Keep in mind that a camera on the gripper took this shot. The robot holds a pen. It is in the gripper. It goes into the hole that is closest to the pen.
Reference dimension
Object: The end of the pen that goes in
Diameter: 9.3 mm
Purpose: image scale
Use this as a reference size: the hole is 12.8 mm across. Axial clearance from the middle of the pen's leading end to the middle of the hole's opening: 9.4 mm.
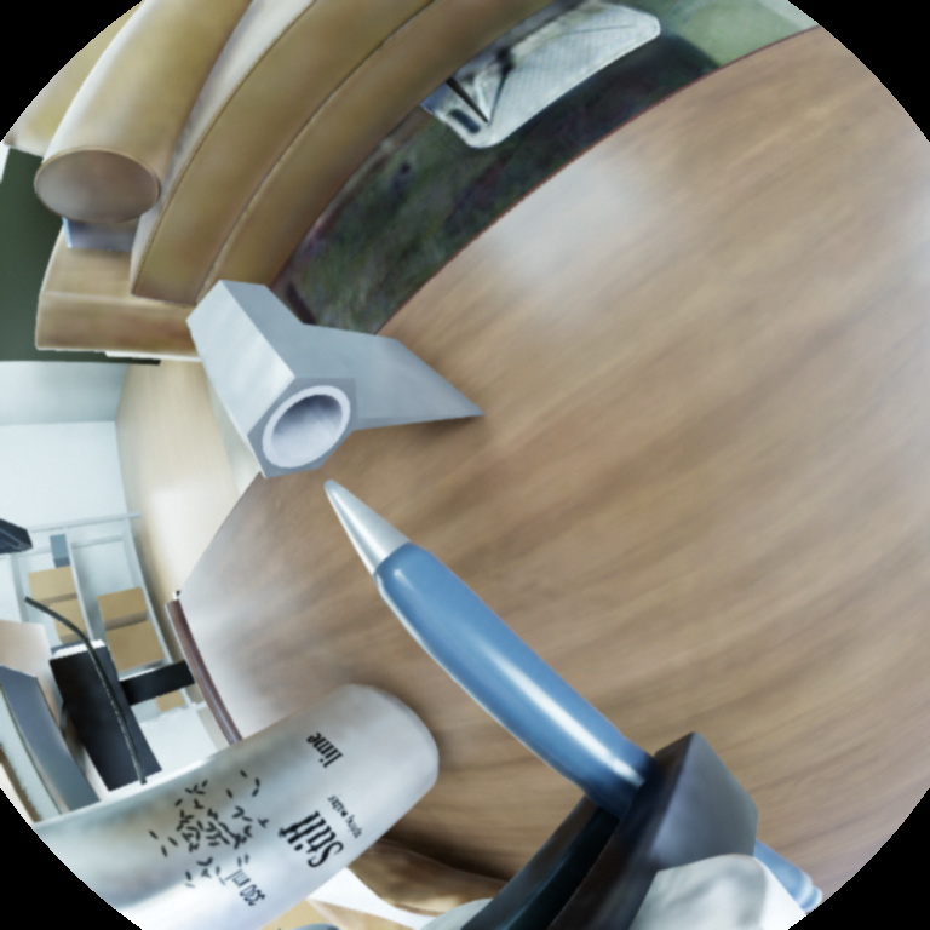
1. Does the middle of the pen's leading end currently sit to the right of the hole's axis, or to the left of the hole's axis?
left

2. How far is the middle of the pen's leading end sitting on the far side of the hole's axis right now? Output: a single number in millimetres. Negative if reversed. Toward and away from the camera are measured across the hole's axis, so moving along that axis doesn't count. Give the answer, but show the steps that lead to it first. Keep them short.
Leading end at x=326, y=481, hole at x=307, y=428
Gap along the axis ≈ 9.4 mm
Pushed straight in, it lands at x=296, y=441
Its miss has a component of 2.7 px further from the camera
Scale that way ≈ 4.05 px/mm
Offset = 2.7 / 4.05 = 0.7 mm
So: 0.7

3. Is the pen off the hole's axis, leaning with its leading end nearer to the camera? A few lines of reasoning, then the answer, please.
Leading end at x=326, y=481
50 mm back along its center line: x=576, y=740
If it were straight, that would be at x=581, y=755
The difference has a component of 12.7 px further from the camera
At about 2.55 px/mm, that's 12.7 / 2.55 = 5.0 mm
Its back end leans asin(5.0 / 50) = 6° that way, so its leading end points nearer to the camera
So: yes

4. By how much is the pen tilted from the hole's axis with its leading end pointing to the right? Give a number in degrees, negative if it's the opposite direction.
-1

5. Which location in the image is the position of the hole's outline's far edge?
x=322, y=448
